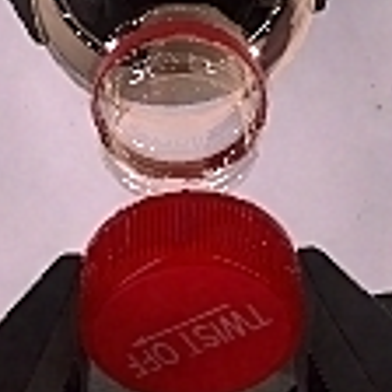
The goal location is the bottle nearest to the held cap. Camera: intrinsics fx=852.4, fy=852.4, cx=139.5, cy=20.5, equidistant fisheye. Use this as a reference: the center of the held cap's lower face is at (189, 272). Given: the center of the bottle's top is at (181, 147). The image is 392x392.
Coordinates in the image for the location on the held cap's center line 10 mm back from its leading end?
(191, 323)
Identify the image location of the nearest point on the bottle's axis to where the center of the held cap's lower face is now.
(186, 248)
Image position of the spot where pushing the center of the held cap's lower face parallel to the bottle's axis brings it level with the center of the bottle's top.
(184, 170)
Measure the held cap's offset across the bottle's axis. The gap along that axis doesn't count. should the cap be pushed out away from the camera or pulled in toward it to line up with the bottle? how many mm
pulled in toward the camera, 4 mm
